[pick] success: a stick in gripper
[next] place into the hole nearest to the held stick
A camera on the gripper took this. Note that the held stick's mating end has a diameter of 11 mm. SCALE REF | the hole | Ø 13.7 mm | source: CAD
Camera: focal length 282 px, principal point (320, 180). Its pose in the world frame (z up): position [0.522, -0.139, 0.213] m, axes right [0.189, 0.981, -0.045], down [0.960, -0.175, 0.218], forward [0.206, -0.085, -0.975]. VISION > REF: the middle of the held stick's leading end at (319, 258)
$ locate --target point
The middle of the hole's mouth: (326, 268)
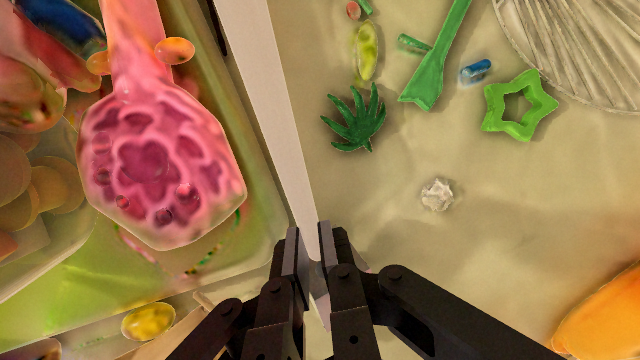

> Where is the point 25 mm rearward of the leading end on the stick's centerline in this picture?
(308, 222)
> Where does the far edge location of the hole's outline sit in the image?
(323, 258)
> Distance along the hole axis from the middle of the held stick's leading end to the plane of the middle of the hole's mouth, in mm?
13 mm
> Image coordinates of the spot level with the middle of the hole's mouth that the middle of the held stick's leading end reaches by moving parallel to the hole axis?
(323, 272)
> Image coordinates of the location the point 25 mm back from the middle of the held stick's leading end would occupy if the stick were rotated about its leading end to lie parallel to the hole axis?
(309, 228)
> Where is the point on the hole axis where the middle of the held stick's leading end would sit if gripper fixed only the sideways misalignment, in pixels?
(322, 254)
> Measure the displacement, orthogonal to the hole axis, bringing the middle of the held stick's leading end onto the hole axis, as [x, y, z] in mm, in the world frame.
[-1.0, 1.9, -2.1]
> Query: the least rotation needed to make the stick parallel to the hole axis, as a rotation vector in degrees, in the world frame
[-1, 12, -2]
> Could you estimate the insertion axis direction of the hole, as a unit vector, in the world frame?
[0.90, 0.00, -0.44]
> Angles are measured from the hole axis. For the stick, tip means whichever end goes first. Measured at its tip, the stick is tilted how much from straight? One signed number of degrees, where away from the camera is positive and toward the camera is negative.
-12°
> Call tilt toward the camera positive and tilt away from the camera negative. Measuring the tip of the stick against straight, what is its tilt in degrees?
+12°
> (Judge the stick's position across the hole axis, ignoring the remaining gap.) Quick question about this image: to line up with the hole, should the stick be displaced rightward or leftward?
It should be displaced rightward.
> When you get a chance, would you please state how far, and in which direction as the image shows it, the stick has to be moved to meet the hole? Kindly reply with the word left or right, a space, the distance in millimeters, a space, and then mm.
right 2 mm
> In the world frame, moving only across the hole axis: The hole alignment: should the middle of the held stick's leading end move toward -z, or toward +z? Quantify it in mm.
2 mm -z
